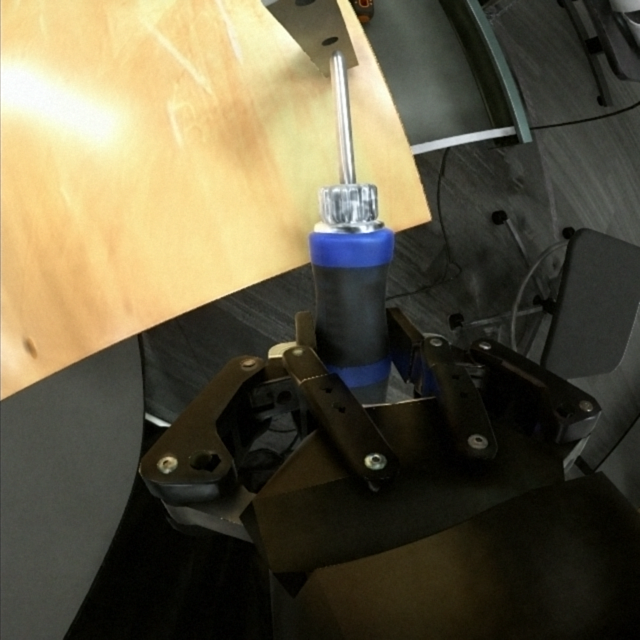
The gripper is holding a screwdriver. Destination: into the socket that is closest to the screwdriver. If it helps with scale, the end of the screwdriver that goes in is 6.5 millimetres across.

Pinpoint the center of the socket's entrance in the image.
[329, 41]
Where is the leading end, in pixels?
[337, 51]
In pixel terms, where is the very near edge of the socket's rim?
[328, 38]
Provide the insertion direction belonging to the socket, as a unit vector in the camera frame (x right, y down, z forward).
[-0.39, -0.85, -0.35]
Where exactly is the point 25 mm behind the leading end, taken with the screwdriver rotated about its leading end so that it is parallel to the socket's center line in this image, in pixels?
[361, 102]
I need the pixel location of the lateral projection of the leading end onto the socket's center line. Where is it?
[336, 54]
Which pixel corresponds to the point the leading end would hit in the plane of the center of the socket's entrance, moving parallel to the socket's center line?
[330, 38]
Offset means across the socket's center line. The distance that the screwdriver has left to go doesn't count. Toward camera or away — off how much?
3.0 mm toward the camera.
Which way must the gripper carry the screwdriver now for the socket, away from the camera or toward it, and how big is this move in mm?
Away from the camera, 3.0 mm.
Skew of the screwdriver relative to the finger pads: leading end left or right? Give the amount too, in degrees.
3 degrees left
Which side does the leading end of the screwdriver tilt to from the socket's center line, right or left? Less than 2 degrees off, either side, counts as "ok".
right
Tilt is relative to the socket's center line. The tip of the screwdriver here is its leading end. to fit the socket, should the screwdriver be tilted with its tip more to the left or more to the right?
left
